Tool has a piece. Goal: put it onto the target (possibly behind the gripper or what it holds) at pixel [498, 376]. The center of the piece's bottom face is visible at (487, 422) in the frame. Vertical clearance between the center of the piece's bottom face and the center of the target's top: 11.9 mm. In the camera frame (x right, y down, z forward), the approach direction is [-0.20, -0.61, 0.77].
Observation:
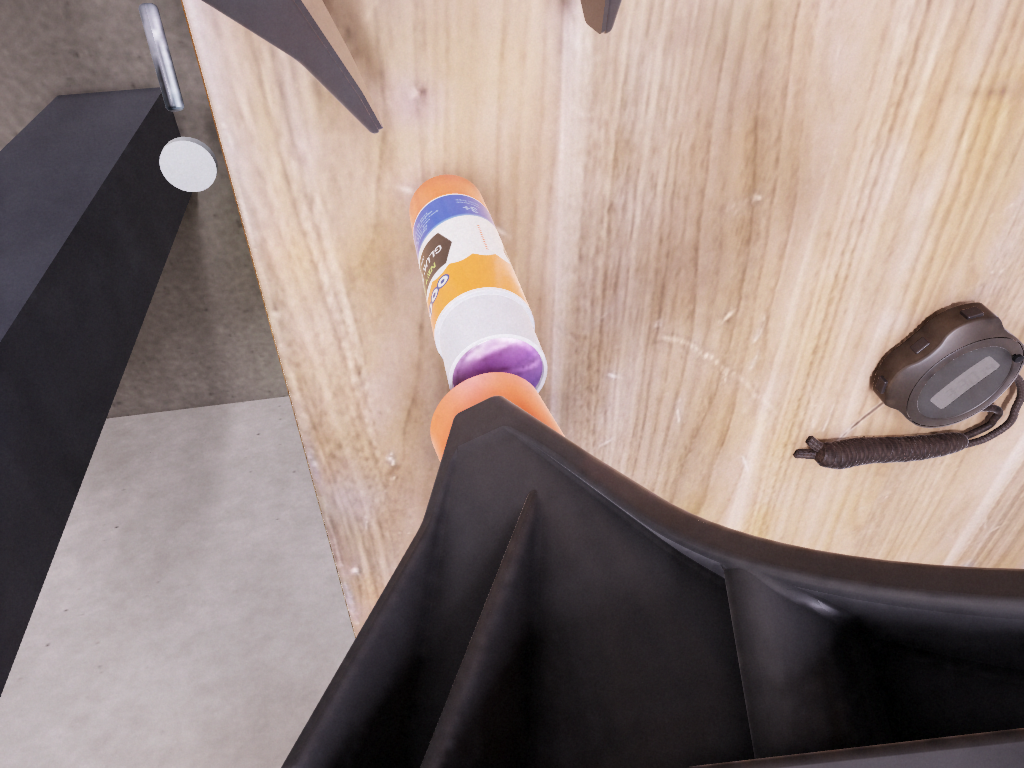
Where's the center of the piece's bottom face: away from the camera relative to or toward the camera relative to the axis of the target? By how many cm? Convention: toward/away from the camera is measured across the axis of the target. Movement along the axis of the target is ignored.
0.25 cm away

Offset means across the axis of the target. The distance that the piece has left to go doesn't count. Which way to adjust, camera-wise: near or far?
Near.

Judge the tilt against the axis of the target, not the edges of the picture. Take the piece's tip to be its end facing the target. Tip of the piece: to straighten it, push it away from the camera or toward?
Toward

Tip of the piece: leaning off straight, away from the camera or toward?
Away

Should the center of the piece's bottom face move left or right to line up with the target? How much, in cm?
0.56 cm right

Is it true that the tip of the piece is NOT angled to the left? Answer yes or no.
no

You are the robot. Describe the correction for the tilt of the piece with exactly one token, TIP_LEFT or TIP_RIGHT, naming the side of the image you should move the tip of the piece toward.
TIP_RIGHT

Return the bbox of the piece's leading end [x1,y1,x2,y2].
[430, 372, 542, 468]

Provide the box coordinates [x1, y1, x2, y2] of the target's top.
[449, 335, 547, 414]

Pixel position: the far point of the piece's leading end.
(500, 463)

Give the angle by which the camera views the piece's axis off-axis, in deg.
38.6

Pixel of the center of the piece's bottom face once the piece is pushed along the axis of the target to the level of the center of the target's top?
(479, 390)
